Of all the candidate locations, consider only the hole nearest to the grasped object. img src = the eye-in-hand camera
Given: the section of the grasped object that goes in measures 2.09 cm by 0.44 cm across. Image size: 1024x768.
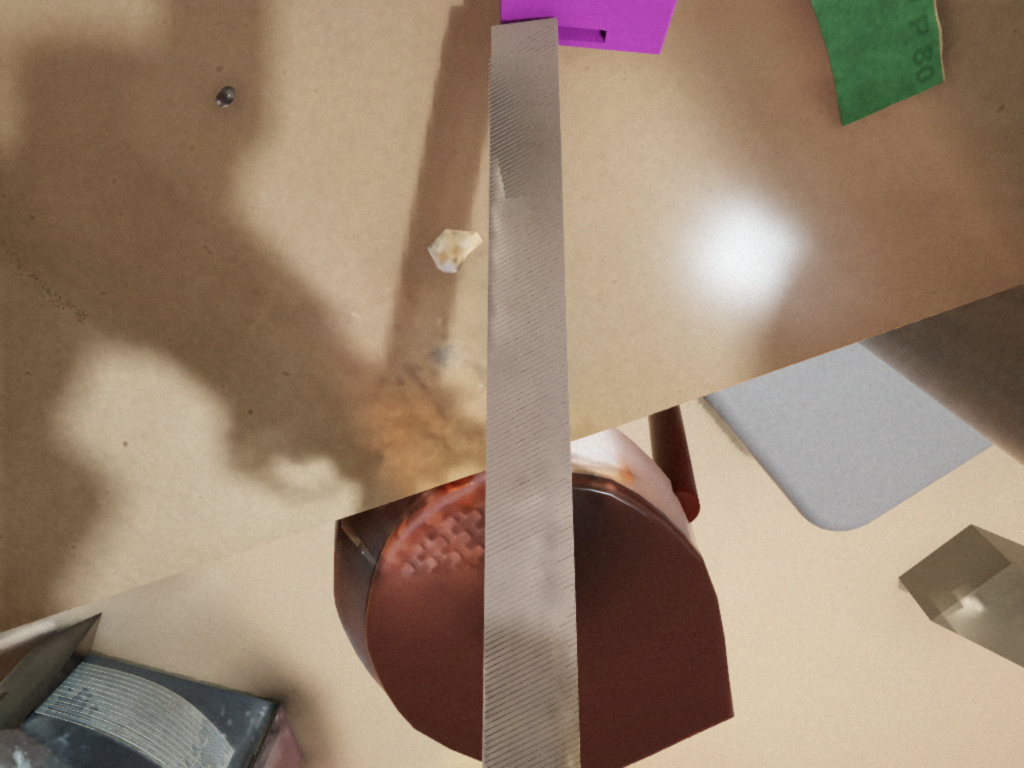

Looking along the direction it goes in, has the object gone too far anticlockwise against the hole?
Yes
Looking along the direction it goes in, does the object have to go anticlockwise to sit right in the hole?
No
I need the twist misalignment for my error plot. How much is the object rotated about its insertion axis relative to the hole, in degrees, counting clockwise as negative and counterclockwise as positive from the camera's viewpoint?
7°
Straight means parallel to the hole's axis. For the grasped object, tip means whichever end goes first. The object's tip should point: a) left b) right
b
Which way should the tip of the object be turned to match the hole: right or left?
Right
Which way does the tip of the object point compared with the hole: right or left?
Left
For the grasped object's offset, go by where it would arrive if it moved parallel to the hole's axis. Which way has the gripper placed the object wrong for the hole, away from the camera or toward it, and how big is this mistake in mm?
Toward the camera, 6 mm.
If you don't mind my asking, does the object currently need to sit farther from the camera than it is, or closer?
farther
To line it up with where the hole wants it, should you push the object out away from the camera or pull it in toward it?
Push out
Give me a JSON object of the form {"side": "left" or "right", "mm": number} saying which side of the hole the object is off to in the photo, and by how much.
{"side": "left", "mm": 14}
